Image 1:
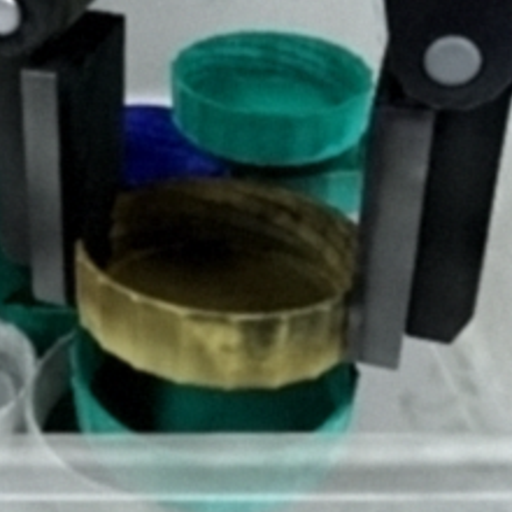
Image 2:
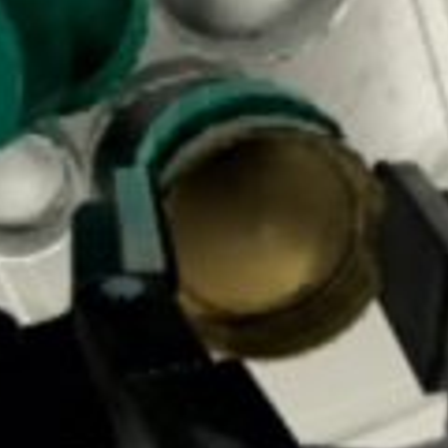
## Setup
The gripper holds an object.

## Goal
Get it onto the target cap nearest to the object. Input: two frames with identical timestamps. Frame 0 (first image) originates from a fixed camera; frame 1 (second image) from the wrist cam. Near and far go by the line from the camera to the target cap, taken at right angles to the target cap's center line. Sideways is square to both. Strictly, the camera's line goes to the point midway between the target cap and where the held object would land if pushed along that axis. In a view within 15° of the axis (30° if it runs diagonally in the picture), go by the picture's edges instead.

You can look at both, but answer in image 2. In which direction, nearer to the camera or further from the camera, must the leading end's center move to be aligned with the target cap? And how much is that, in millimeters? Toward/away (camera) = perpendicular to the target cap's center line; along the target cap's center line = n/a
0 mm
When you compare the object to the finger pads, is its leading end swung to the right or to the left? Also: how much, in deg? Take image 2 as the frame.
0°
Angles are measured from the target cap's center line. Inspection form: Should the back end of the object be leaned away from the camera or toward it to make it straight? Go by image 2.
The back end should be leaned 7° away from the camera.
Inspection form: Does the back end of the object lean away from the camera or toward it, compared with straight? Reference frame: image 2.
The back end leans 7° toward the camera.
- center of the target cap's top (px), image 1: (213, 351)
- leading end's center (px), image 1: (215, 307)
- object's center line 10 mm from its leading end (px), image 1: (219, 244)
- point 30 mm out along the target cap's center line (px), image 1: (221, 174)
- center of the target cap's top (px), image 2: (250, 204)
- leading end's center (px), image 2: (259, 226)
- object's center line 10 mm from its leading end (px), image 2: (270, 248)
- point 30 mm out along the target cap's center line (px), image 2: (284, 291)
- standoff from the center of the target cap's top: 8 mm
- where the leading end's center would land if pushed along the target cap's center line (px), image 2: (250, 205)
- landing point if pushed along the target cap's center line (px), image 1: (213, 352)
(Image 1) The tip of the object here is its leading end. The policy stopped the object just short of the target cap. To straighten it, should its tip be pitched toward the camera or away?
Its tip should be pitched away from the camera.
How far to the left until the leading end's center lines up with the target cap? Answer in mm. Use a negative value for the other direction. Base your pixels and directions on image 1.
0
